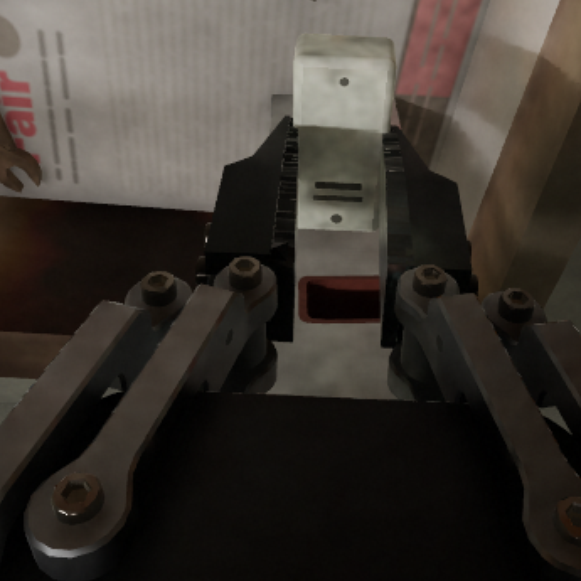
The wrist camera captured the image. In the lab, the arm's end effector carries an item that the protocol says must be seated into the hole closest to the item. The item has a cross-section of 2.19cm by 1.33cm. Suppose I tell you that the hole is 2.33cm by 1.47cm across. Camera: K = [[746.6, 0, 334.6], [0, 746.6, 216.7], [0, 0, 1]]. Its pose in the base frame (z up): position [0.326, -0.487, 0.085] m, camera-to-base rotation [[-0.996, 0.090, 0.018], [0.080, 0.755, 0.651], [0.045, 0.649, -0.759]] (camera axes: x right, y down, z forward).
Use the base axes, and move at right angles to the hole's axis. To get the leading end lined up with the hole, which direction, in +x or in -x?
-x
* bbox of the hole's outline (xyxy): [306, 278, 395, 319]
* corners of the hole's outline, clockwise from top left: [306, 279], [390, 278], [395, 318], [307, 319]

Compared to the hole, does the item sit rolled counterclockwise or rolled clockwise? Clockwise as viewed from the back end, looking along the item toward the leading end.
clockwise

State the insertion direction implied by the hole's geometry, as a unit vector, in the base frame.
[0.12, 0.99, 0.00]
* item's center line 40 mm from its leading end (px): [344, 78]
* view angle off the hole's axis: 43°

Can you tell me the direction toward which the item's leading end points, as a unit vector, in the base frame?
[0.12, 0.99, 0.01]
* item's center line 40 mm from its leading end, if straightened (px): [342, 78]

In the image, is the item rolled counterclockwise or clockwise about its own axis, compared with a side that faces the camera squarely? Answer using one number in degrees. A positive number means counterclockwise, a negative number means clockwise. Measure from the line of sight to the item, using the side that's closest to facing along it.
1

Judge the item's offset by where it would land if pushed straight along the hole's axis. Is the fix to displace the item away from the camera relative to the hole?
No

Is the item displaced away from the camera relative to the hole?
Yes
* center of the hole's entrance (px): [350, 298]
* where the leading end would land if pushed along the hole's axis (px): [332, 281]

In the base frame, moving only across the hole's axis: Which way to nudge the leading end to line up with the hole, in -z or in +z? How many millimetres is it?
+z, 6.3 mm
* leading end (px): [336, 216]
